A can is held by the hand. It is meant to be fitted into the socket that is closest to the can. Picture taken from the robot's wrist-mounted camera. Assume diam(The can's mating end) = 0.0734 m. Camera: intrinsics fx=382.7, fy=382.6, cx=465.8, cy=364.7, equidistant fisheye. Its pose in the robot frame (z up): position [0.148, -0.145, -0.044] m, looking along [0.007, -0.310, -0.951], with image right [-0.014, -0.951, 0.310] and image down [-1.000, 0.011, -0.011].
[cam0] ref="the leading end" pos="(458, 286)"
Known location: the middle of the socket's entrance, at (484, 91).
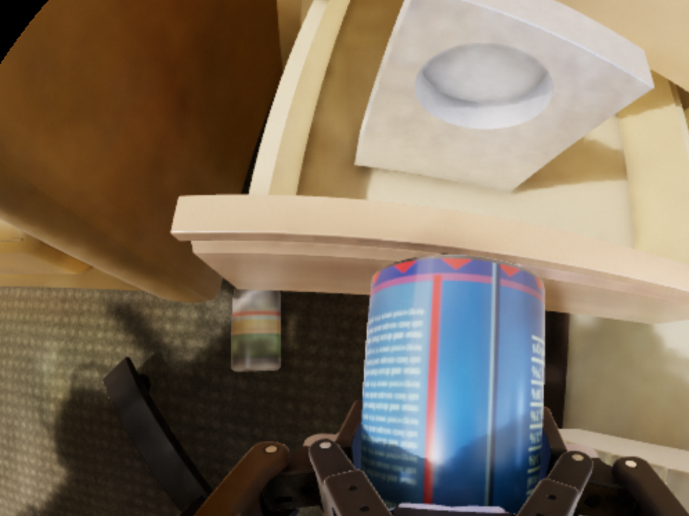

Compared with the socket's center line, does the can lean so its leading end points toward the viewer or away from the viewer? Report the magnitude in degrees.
away, 5°
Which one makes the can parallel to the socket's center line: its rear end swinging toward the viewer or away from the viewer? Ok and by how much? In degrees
away, 5°
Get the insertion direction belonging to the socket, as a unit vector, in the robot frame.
[1.00, -0.04, 0.00]
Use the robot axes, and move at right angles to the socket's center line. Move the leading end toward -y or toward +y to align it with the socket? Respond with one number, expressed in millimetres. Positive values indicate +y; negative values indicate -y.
-10.9
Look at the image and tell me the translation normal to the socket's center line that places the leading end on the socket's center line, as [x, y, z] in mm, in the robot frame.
[-0.5, -10.9, -1.1]
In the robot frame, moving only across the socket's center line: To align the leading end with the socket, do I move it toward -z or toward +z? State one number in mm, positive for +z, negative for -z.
-1.1
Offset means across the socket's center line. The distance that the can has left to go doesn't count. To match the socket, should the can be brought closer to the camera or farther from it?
Farther
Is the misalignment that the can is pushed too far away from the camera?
No
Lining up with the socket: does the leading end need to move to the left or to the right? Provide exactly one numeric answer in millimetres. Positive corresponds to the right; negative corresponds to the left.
+10.0
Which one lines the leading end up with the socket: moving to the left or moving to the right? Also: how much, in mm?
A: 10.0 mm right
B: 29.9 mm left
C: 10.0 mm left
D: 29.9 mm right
A
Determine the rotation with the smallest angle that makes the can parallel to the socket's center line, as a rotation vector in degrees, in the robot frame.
[0, -4, 2]
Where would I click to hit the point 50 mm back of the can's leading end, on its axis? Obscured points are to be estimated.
(453, 403)
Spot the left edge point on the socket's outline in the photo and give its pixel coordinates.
(415, 91)
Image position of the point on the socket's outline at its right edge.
(552, 96)
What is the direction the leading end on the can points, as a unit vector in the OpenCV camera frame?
[0.04, -0.99, 0.10]
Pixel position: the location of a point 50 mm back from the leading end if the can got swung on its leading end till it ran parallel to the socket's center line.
(454, 403)
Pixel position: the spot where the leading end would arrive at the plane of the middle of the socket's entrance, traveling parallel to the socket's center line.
(465, 85)
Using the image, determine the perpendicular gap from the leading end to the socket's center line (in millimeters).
10.9 mm
